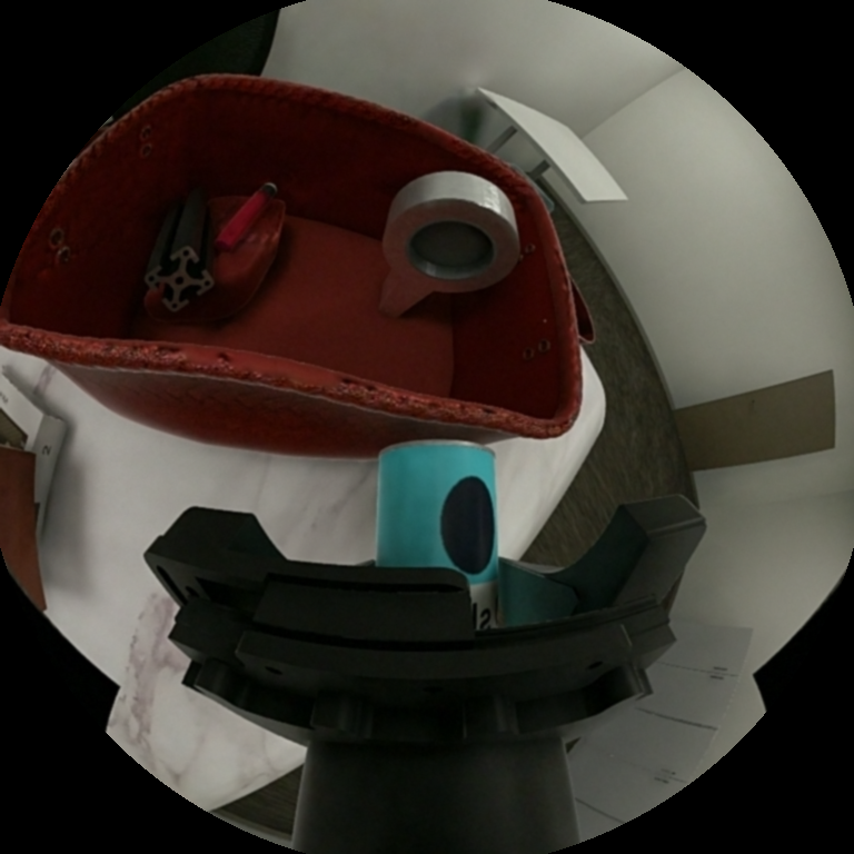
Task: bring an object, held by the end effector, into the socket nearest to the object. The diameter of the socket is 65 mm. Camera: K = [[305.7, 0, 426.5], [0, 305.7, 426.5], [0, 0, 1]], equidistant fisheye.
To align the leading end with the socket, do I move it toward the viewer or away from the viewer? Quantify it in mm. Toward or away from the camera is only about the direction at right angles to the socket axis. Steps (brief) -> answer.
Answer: Leading end at [437, 457], socket at [451, 252]
Gap along the axis ≈ 154.8 mm
Pushed straight in, it lands at [446, 245]
Its miss has a component of 6.6 px toward the viewer
Scale that way ≈ 0.91 px/mm
Offset = 6.6 / 0.91 = 7.3 mm
Answer: Away, 7.3 mm
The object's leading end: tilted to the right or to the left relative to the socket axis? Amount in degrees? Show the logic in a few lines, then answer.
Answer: Leading end at [437, 457]
50 mm back along its center line: [437, 550]
If it were straight, that would be at [431, 549]
The difference has a component of 5.4 px to the right
At about 1.91 px/mm, that's 5.4 / 1.91 = 2.8 mm
Its back end leans asin(2.8 / 50) = 3° that way, so its leading end points to the left
Answer: Left, 3°
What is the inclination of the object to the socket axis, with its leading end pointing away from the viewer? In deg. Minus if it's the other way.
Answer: 8
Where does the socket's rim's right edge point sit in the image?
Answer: [493, 255]
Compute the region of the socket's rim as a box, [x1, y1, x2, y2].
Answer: [408, 221, 493, 279]
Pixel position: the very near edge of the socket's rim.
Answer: [452, 221]
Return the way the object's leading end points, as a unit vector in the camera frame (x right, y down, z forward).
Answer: [0.01, -0.94, 0.35]
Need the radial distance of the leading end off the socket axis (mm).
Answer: 8.1 mm
